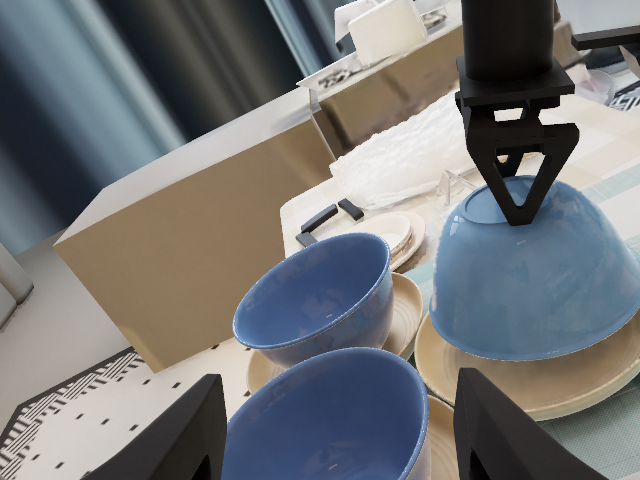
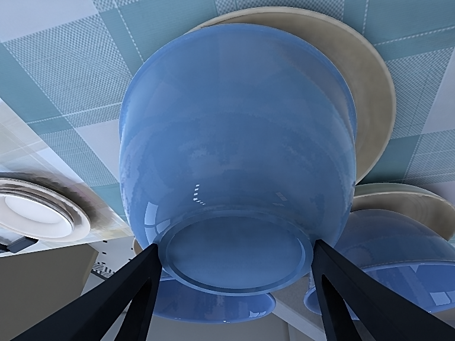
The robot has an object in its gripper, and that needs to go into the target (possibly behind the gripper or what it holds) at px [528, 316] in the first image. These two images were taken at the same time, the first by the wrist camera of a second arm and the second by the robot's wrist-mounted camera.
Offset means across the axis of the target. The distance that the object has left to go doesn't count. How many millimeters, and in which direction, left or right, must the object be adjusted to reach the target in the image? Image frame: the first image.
10 mm, left

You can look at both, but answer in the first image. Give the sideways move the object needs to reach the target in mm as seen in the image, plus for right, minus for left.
-10 mm

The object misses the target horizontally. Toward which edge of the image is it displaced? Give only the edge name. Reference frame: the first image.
right

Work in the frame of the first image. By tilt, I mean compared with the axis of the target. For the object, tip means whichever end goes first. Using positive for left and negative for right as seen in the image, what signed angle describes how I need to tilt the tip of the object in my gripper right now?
-6.5°

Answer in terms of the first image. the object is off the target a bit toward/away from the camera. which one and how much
away, 18 mm

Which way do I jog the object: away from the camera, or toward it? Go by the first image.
toward

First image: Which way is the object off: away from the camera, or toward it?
away
